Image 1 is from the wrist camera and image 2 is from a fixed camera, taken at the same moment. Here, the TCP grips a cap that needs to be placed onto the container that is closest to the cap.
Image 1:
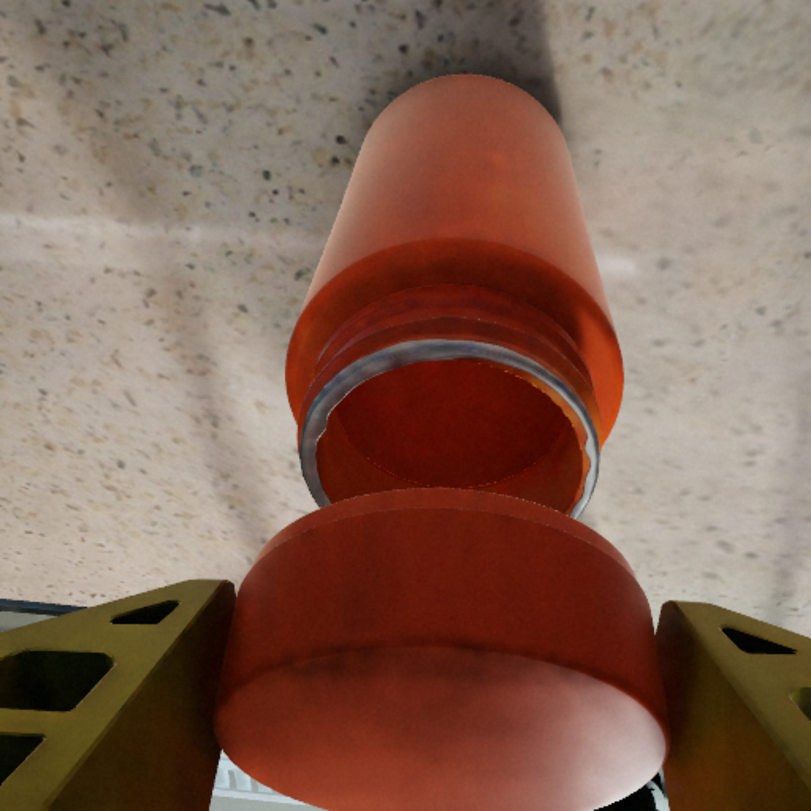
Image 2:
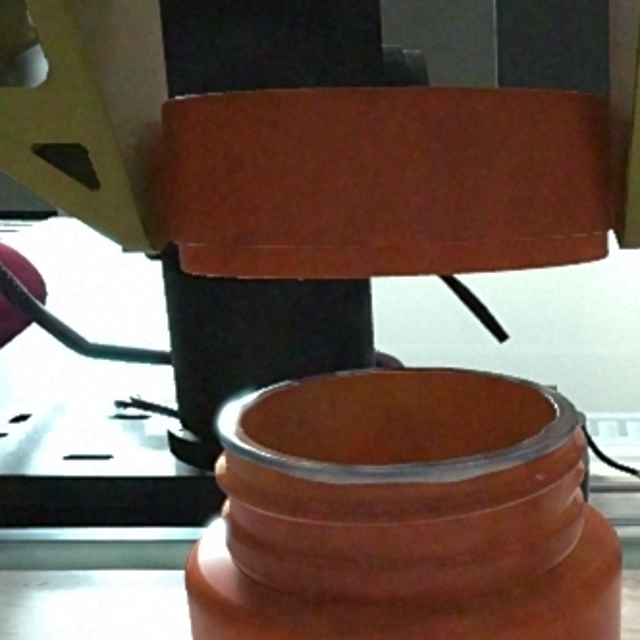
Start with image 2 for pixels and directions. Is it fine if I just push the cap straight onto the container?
No. Tilt the cap's tail end 6.9° to the near side, pivoting on its leading end. Shift the cap 10.0 mm to the near side. Then guide it straight on.
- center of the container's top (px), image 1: x=447, y=471
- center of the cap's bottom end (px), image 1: x=440, y=610
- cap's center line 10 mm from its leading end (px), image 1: x=439, y=685
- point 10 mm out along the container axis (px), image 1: x=444, y=524
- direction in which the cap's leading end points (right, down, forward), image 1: [0.05, -0.70, 0.71]
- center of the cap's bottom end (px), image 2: x=401, y=261
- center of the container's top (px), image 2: x=402, y=411
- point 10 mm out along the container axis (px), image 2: x=398, y=326
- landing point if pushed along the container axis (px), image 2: x=406, y=387
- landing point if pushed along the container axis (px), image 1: x=445, y=522

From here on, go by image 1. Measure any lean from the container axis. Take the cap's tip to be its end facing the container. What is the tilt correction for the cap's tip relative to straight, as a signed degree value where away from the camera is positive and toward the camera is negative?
+6.8°

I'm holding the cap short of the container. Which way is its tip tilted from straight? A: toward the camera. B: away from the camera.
A
